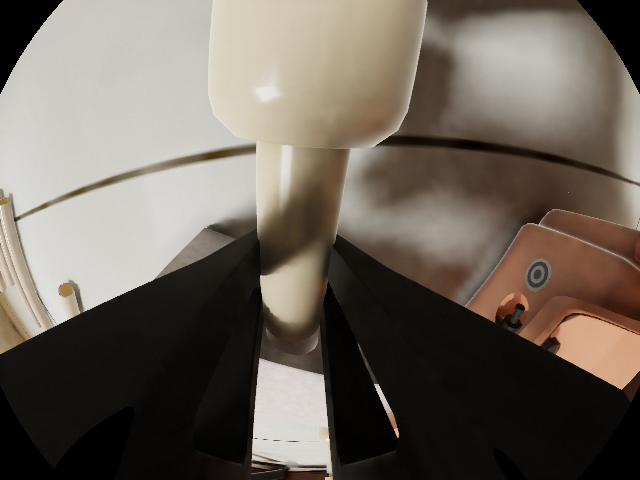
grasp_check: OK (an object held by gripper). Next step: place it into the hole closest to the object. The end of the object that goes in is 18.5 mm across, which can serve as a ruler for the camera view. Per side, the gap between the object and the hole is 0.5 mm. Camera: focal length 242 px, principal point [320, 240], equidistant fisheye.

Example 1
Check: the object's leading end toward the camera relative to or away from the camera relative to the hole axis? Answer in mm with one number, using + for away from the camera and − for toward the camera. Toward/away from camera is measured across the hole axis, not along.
-5.9

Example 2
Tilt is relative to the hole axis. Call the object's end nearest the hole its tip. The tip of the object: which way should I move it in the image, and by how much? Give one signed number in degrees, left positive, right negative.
13.5°

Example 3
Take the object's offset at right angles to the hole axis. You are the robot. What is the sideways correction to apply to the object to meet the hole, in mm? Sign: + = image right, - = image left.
+1.7 mm

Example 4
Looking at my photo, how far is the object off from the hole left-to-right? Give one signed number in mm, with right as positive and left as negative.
-1.7 mm

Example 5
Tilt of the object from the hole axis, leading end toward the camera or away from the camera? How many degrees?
4.4 deg away

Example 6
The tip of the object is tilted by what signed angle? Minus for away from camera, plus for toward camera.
-4.4°

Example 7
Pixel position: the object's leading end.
[291, 321]

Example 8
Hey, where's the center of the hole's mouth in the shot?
[292, 332]

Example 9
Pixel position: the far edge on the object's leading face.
[299, 303]

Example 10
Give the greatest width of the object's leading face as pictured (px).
55

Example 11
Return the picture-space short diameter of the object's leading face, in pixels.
41

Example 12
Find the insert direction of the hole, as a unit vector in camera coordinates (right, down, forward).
[-0.34, 0.83, 0.44]

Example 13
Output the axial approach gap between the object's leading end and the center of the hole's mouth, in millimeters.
11.6

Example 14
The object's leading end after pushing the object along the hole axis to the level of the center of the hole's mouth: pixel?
[282, 341]

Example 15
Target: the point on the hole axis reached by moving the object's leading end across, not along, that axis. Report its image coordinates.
[302, 311]
